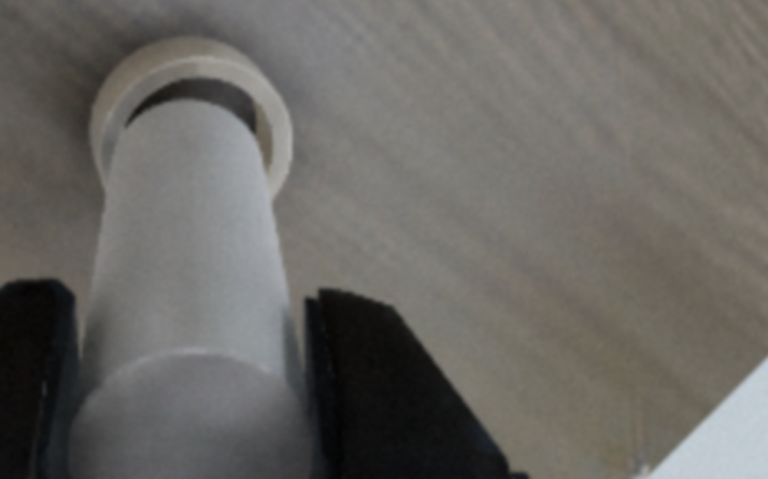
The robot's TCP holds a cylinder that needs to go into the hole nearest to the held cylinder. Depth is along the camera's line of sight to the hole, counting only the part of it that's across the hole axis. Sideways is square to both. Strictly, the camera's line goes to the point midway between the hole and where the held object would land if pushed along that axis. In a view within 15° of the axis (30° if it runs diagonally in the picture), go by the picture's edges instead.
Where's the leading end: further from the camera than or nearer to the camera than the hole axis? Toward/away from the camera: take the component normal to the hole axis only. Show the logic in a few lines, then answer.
Leading end at [187, 171], hole at [198, 153]
Gap along the axis ≈ 13.5 mm
Pushed straight in, it lands at [175, 145]
Its miss has a component of 16.8 px nearer to the camera
Scale that way ≈ 4.48 px/mm
Offset = 16.8 / 4.48 = 3.8 mm
Final answer: nearer
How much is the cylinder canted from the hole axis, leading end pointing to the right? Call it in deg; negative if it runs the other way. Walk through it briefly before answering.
Leading end at [187, 171]
50 mm back along its center line: [188, 295]
If it were straight, that would be at [246, 297]
The difference has a component of 50.8 px to the left
At about 6.61 px/mm, that's 50.8 / 6.61 = 7.7 mm
Its back end leans asin(7.7 / 50) = 9° that way, so its leading end points to the right
Final answer: 9
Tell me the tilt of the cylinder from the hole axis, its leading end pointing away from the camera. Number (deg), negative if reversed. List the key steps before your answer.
Leading end at [187, 171]
50 mm back along its center line: [188, 295]
If it were straight, that would be at [246, 297]
The difference has a component of 25.0 px nearer to the camera
At about 5.6 px/mm, that's 25.0 / 5.6 = 4.5 mm
Its back end leans asin(4.5 / 50) = 5° that way, so its leading end points further from the camera
Final answer: 5
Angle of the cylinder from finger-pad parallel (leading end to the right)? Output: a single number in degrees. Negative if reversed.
0
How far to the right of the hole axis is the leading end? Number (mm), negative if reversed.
-3.4
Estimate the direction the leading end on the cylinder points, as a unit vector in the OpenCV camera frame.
[-0.08, -0.42, 0.90]
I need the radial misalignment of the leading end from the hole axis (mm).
5.1 mm
